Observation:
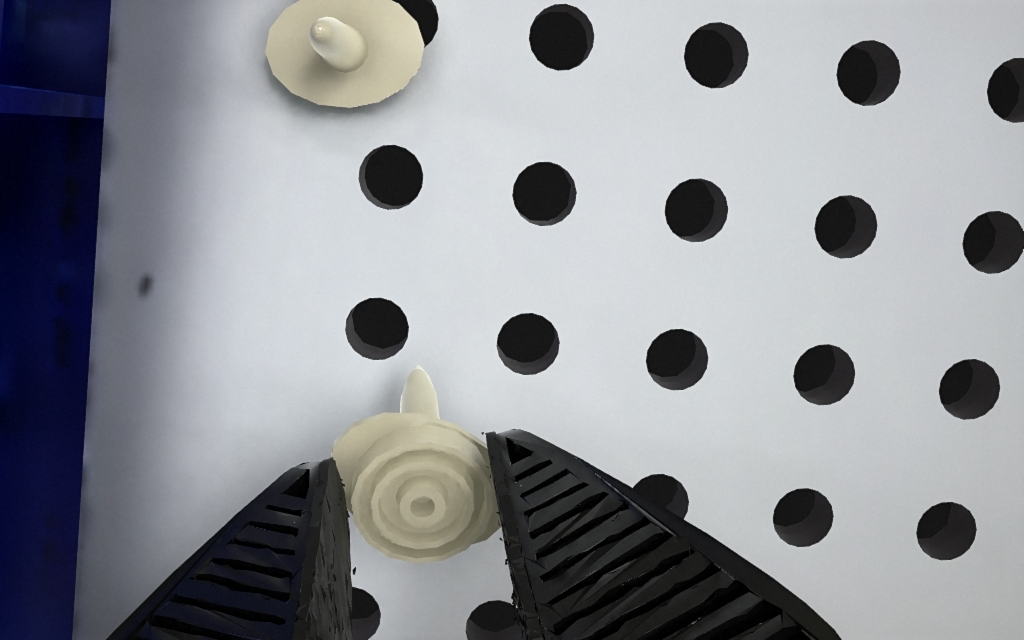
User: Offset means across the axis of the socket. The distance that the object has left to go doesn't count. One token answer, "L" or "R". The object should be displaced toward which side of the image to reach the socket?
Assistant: L
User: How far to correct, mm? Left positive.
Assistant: 7.3 mm
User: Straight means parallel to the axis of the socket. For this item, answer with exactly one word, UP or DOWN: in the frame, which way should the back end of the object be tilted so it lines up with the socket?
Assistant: UP
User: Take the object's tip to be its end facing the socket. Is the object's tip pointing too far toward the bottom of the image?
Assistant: No
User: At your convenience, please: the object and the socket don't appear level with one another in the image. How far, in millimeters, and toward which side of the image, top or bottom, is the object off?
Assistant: Toward the bottom, 2.6 mm
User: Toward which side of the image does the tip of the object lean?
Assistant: Left
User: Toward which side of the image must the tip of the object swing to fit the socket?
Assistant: Right
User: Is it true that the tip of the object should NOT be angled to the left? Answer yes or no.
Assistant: yes
